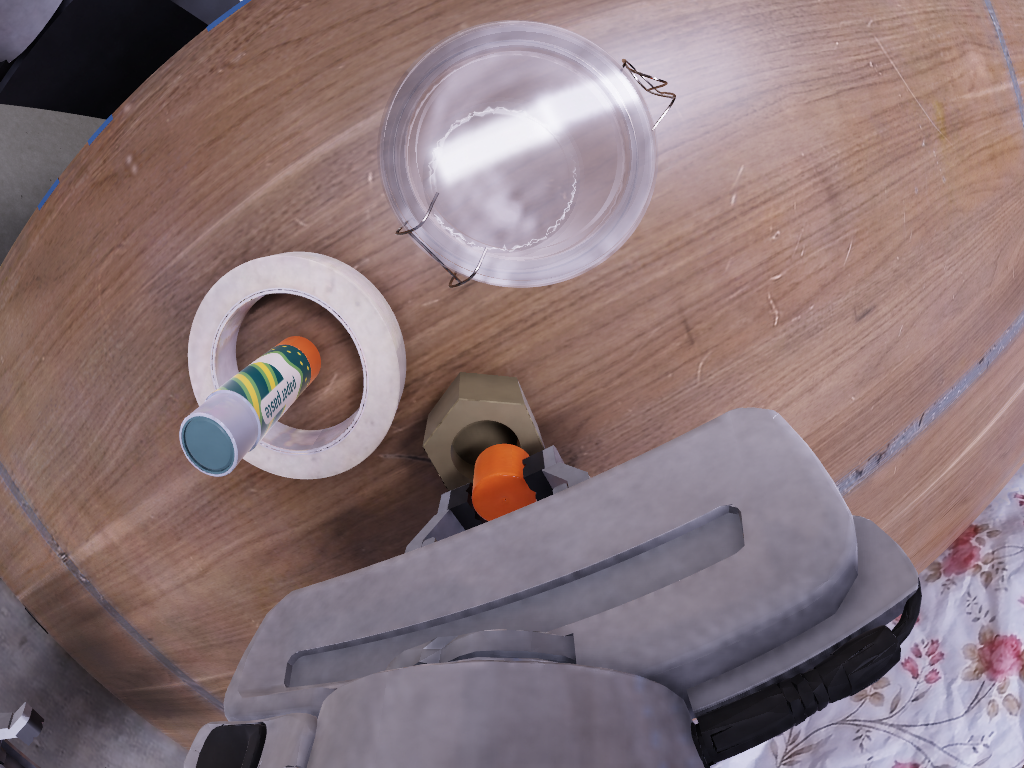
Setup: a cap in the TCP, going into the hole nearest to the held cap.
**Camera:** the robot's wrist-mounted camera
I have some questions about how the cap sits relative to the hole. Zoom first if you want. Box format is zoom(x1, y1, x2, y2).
zoom(430, 390, 590, 550)
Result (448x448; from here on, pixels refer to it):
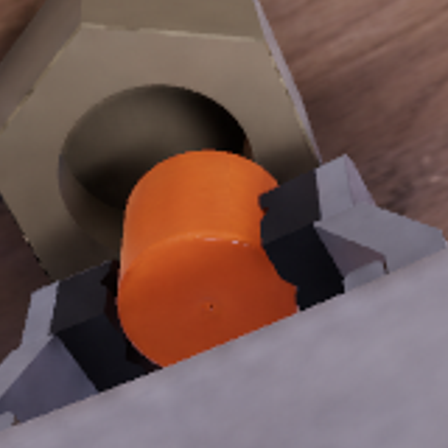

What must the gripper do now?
Tilt the cap's back end 4 degrees to the right, pivoting on its leading end. Move the cap 7 mm to the left and 6 mm nearer to the camera. Then push it straight in.
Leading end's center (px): (207, 221)
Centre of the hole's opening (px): (156, 174)
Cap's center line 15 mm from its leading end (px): (207, 274)
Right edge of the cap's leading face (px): (289, 215)
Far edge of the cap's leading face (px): (215, 288)
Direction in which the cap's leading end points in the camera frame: [-0.02, -0.37, 0.93]
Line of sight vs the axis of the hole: 29 degrees
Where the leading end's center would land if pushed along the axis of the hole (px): (204, 201)
